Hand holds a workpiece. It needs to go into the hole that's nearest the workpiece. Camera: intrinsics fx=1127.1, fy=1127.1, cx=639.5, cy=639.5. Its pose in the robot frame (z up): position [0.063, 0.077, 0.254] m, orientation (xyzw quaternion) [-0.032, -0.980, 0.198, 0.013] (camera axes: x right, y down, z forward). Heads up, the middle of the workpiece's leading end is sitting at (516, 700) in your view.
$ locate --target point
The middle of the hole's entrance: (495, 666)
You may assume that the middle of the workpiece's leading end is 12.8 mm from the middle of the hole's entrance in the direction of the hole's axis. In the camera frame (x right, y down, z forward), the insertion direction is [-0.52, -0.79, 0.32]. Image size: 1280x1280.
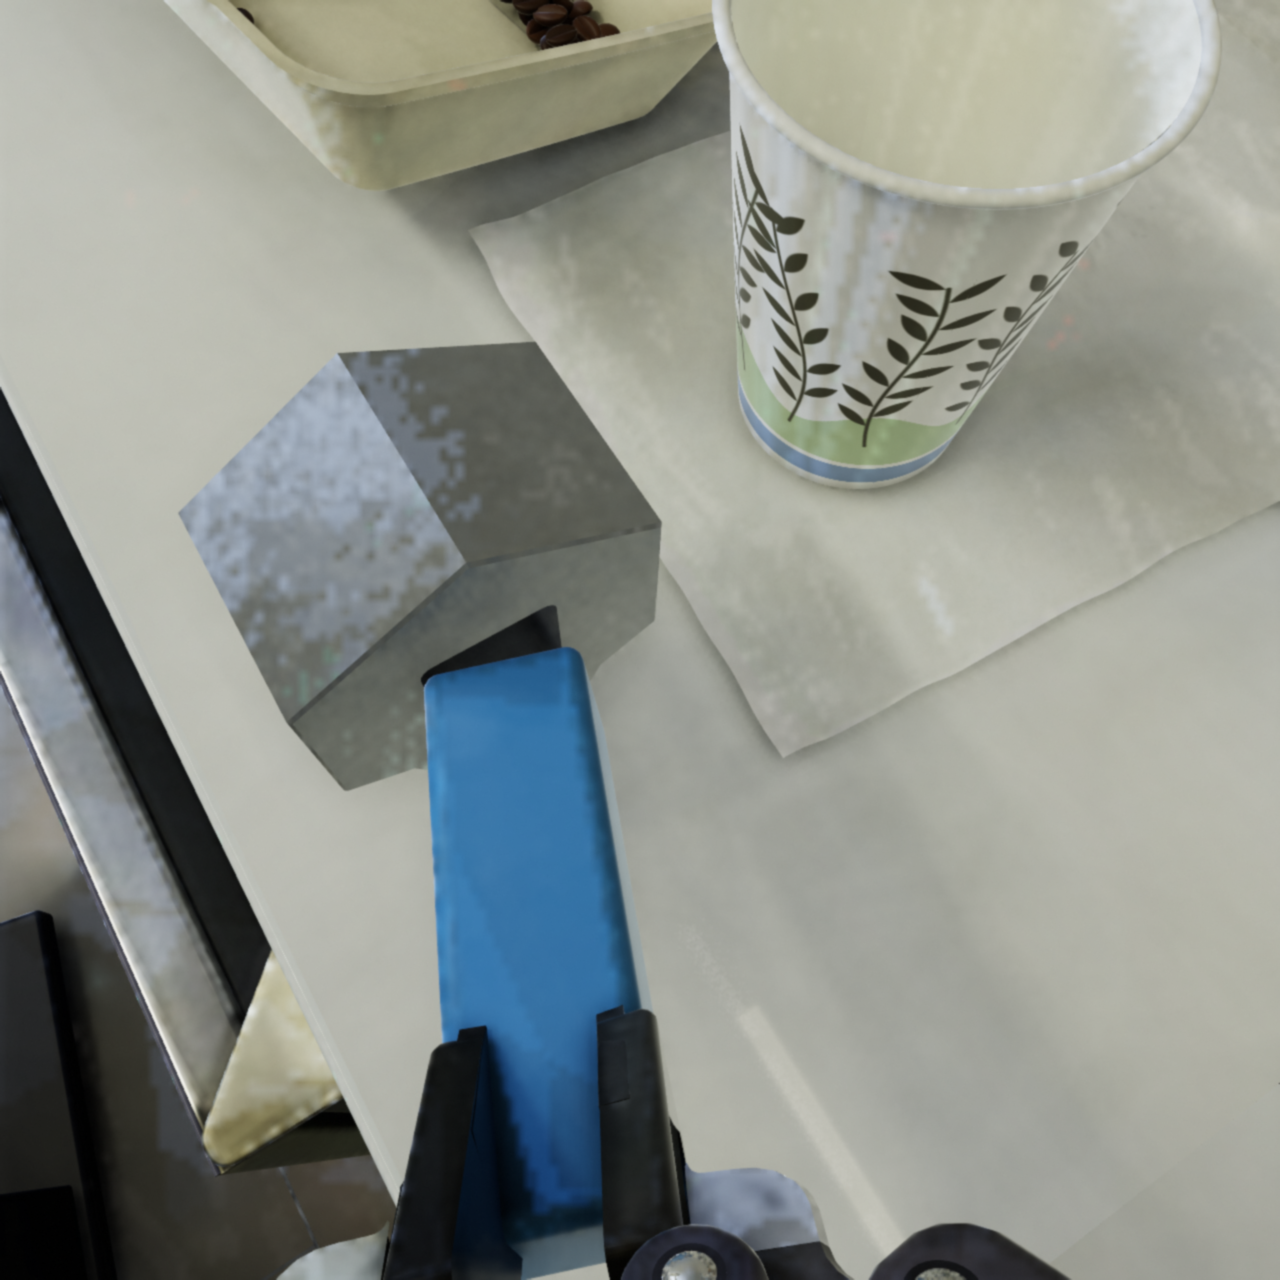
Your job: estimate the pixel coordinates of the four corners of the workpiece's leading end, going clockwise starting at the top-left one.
(420, 671), (577, 637), (603, 726), (462, 756)
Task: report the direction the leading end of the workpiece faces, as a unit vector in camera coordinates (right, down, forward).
[-0.16, -0.76, 0.63]
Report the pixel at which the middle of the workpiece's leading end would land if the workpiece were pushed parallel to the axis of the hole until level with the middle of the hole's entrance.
(477, 635)
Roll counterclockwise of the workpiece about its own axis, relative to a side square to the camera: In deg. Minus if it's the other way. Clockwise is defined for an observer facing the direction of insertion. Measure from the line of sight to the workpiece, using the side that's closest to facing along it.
+9
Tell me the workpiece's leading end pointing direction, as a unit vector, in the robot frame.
[0.09, -0.95, -0.28]
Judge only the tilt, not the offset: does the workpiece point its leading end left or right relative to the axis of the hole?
right
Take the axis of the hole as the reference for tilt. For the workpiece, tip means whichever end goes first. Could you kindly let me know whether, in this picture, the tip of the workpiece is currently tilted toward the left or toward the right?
The tip is tilted toward the right.
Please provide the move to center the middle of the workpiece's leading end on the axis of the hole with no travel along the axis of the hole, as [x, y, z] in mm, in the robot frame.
[-1.4, -0.7, -15.4]
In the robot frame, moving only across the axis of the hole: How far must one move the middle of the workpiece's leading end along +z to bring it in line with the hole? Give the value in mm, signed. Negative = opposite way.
-15.4
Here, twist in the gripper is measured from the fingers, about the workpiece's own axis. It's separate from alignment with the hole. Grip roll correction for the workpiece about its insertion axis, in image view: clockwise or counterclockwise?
clockwise
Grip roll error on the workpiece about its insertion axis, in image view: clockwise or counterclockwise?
counterclockwise
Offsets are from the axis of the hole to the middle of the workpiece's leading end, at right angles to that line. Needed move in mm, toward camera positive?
-15.4 mm
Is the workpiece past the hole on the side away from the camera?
No
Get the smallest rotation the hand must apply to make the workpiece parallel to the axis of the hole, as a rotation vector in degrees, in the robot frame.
[-15, -8, 21]
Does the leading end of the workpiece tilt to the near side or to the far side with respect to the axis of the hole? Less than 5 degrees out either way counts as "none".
far side
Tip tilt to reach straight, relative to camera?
20° toward the camera.
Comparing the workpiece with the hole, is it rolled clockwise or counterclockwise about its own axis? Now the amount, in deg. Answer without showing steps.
counterclockwise, 3 degrees
